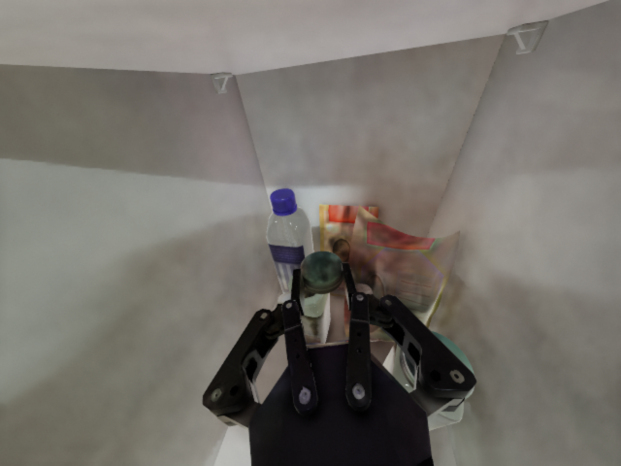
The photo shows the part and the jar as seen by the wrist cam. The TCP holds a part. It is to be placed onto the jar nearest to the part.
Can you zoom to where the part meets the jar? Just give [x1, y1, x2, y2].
[260, 220, 380, 340]
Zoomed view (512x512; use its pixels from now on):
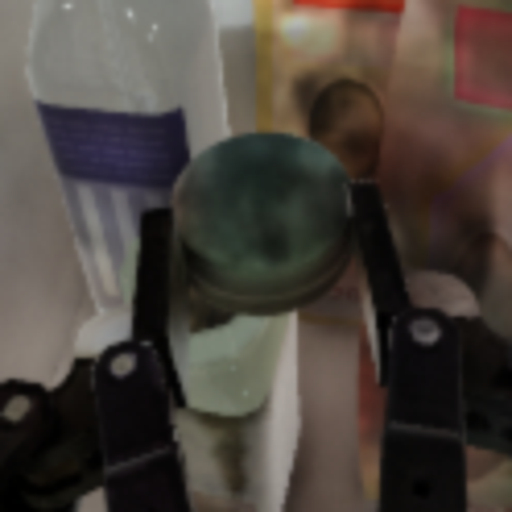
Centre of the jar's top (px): [193, 270]
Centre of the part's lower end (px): [264, 238]
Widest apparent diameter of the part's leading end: 178 px
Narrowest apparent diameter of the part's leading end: 144 px
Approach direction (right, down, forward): [0.10, 0.78, 0.62]
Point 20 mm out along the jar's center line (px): [183, 219]
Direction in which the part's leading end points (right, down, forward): [0.10, 0.79, 0.60]
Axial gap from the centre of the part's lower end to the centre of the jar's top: 10.1 mm
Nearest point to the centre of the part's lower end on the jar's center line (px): [188, 245]
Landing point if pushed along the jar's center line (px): [266, 262]

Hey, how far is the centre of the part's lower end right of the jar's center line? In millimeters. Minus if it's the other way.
+18.9

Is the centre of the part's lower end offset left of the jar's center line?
No

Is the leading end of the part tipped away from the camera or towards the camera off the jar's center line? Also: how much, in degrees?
Towards, 1.7°
